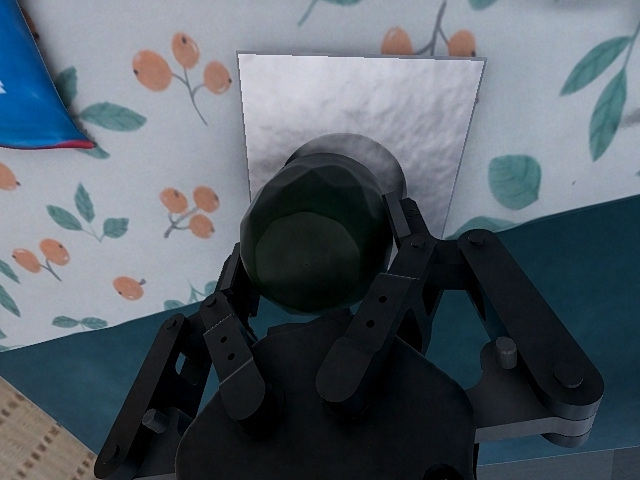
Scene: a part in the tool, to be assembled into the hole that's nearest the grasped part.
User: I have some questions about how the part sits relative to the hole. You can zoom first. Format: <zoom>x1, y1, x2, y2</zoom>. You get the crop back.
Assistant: <zoom>180, 60, 460, 340</zoom>
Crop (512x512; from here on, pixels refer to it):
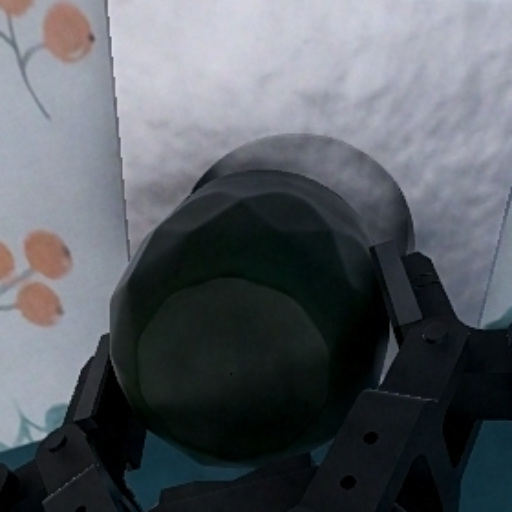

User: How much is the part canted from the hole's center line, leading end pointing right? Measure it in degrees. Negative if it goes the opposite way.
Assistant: 4

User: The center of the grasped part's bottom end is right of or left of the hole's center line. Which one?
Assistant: left

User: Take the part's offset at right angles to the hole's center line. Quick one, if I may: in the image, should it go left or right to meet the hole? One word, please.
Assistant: right

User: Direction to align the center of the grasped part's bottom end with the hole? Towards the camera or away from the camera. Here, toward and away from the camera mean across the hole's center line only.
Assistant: towards

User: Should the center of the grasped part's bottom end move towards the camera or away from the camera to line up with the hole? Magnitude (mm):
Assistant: 8.7 mm towards

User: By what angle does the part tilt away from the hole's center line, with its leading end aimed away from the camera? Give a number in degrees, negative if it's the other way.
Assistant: 10

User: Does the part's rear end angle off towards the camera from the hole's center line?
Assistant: yes

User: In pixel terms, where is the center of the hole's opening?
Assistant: (294, 255)

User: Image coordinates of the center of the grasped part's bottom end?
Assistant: (264, 289)

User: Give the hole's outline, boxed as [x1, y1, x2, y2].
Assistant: [177, 133, 414, 355]

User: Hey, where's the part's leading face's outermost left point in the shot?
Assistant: (150, 285)

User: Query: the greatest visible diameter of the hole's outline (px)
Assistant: 237

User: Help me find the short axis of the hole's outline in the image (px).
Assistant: 221

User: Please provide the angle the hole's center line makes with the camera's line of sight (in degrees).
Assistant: 22

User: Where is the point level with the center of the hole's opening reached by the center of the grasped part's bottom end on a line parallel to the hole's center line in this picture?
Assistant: (264, 278)
